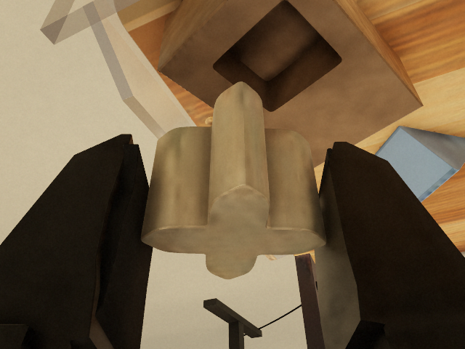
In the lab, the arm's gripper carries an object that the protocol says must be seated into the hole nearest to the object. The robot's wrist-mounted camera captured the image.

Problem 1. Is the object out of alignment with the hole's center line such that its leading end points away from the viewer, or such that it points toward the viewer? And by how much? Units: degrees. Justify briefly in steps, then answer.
If it were straight, the object would be seen about 47° from end-on
It's seen about 46° from end-on
Its back end leans 47 - 46 = 1° toward the viewer, so its leading end points away from the viewer
=> 1 deg away
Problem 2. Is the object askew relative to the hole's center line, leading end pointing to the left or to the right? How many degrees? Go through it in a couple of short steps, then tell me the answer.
Leading end at (233, 142)
20 mm back along its center line: (234, 220)
If it were straight, that would be at (236, 221)
The difference has a component of 2.4 px to the left
At about 5.33 px/mm, that's 2.4 / 5.33 = 0.5 mm
Its back end leans asin(0.5 / 20) = 1° that way, so its leading end points to the right
=> 1 deg right
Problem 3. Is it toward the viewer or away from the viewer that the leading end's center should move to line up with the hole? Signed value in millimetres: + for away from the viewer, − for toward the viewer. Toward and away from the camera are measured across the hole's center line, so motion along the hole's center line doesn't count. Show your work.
Leading end at (233, 142), hole at (277, 63)
Gap along the axis ≈ 28.6 mm
Pushed straight in, it lands at (230, 63)
Its miss has a component of 5.7 px toward the viewer
Scale that way ≈ 3.15 px/mm
Offset = 5.7 / 3.15 = 1.8 mm
=> +1.8
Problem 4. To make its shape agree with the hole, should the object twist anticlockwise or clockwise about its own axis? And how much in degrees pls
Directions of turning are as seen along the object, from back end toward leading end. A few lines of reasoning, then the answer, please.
Across its leading end, its midline runs from (194, 167) to (280, 114)
Matched to the hole, that would run from (197, 169) to (277, 111)
So it's rolled about 4° clockwise
=> 4 deg anticlockwise
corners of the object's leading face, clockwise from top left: (154, 140), (241, 77), (312, 144), (228, 189)
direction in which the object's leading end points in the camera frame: [0.00, -0.78, 0.63]
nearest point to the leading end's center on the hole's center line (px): (289, 142)
